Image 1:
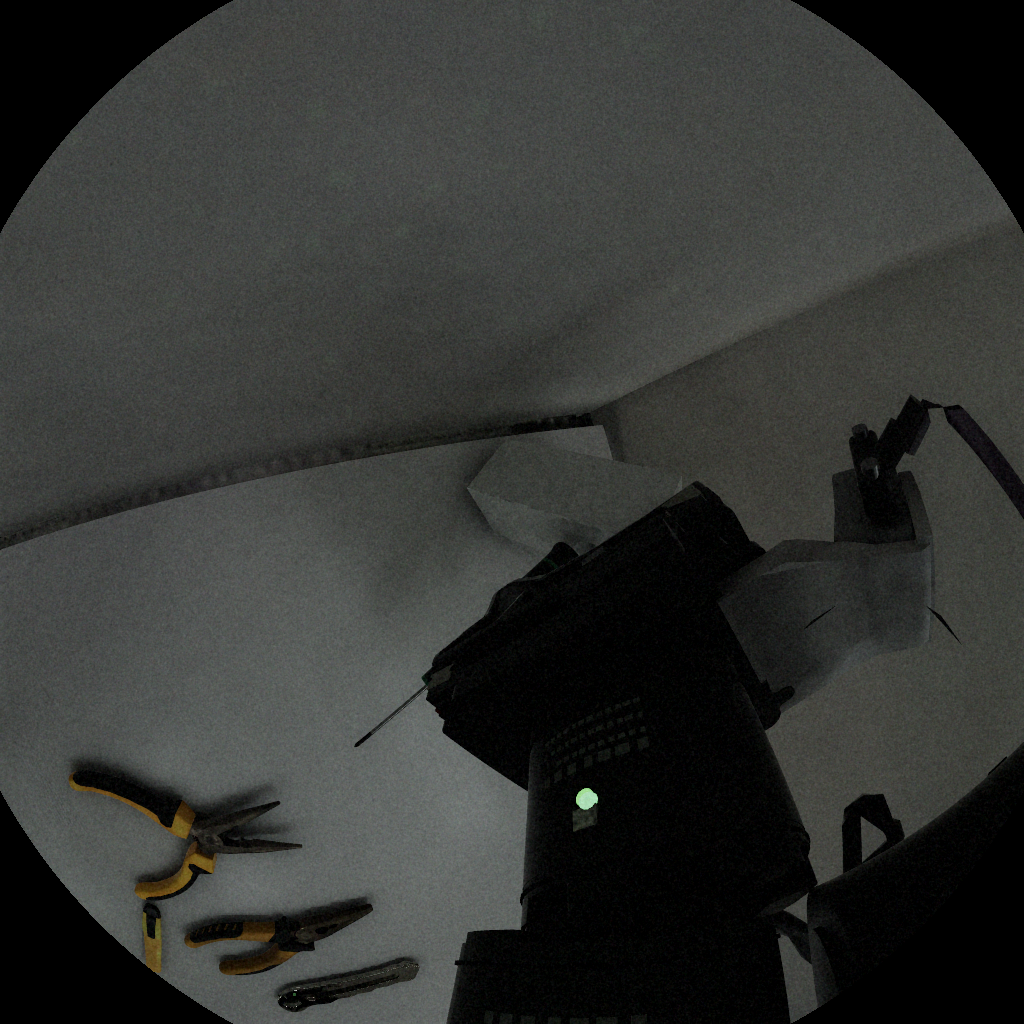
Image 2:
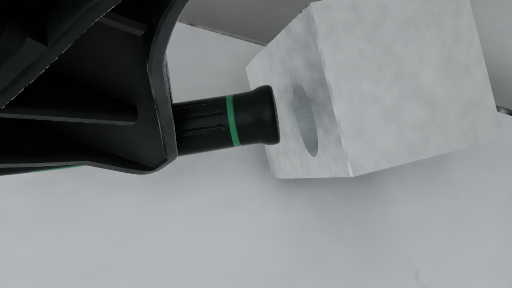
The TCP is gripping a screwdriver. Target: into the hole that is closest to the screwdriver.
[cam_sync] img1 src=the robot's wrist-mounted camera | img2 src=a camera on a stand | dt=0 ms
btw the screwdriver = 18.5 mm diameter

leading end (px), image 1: (570, 553)
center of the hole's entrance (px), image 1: (594, 555)
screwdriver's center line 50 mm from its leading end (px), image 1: (501, 619)
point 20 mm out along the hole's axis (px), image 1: (576, 586)
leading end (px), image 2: (277, 113)
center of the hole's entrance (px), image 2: (305, 119)
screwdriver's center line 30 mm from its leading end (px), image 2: (181, 129)
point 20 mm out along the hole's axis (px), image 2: (239, 135)
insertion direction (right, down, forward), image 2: [0.96, -0.23, 0.16]
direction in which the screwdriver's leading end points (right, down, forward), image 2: [0.99, -0.15, -0.07]
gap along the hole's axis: 5.6 mm
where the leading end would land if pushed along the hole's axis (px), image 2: (294, 109)
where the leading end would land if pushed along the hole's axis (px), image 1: (575, 545)
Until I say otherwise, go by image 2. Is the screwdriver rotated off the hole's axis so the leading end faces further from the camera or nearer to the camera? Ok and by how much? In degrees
nearer, 13°
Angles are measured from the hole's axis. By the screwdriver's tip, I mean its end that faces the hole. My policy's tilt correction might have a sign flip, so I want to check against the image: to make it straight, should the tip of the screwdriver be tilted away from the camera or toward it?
The tip should be tilted away from the camera.
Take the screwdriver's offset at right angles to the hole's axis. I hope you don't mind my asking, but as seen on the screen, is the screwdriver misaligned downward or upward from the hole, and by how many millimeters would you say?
Upward, 3.7 mm
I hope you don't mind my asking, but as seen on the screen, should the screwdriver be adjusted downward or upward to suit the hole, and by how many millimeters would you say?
Downward, 3.7 mm
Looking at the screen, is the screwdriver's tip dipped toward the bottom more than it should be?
Yes
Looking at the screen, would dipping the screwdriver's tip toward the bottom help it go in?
No
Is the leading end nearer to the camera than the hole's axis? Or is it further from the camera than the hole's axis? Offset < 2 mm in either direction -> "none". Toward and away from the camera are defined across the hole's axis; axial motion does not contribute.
further
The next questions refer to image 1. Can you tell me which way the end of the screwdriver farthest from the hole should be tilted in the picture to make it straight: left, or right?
Right
